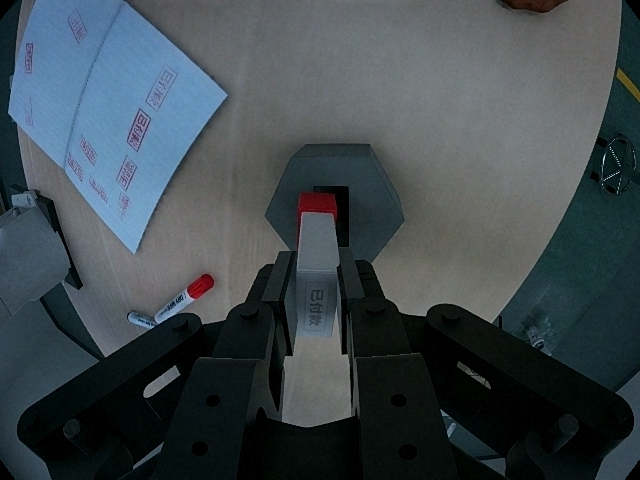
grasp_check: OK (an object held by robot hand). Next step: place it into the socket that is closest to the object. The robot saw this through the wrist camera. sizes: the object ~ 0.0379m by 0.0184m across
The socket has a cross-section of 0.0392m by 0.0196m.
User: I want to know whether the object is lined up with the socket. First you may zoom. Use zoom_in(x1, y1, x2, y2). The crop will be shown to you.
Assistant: zoom_in(200, 120, 420, 340)
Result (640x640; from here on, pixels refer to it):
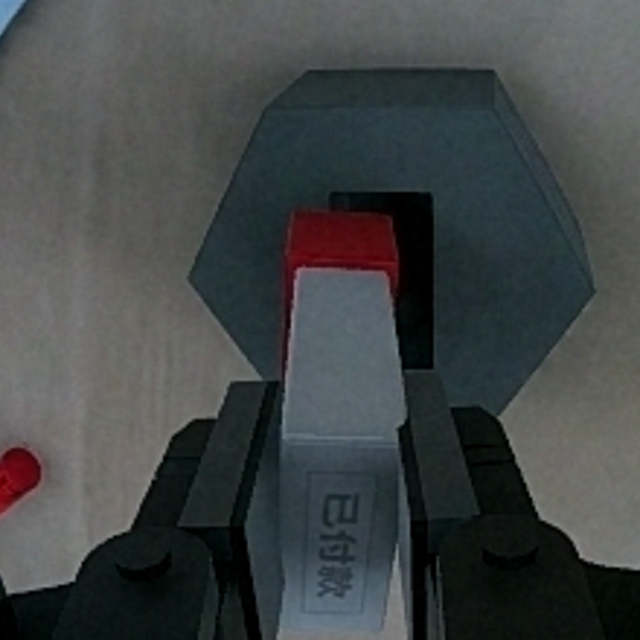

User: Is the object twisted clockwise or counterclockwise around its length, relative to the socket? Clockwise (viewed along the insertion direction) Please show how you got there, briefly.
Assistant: Across its leading end, its midline runs from [288, 299] to [382, 304]
Matched to the socket, that would run from [288, 304] to [382, 299]
So it's rolled about 7° clockwise
Final answer: Clockwise

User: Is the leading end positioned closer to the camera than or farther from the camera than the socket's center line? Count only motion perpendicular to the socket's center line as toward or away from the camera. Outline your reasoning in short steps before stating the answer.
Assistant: Leading end at [335, 301], socket at [384, 285]
Gap along the axis ≈ 5.8 mm
Pushed straight in, it lands at [340, 288]
Its miss has a component of 17.7 px farther from the camera
Scale that way ≈ 4.42 px/mm
Offset = 17.7 / 4.42 = 4.0 mm
Final answer: Farther

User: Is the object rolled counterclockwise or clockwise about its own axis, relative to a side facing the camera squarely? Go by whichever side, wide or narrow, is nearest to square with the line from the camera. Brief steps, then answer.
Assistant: Across its leading end, its midline runs from [288, 299] to [382, 304]
Square to the camera, that would run from [288, 302] to [382, 301]
So it's rolled about 4° clockwise
Final answer: Clockwise

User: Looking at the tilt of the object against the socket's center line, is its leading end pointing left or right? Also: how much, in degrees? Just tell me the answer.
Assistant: Left, 10°

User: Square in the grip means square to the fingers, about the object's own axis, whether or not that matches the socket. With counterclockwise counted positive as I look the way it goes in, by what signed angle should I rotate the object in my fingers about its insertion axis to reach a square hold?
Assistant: 7°

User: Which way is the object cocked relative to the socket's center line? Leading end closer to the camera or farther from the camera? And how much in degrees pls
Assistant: Farther, 4°
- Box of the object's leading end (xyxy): [285, 208, 391, 385]
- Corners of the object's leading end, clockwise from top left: [291, 208], [391, 213], [374, 385], [285, 381]
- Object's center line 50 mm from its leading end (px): [336, 467]
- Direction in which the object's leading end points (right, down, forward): [-0.02, -0.51, 0.86]
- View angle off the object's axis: 27°
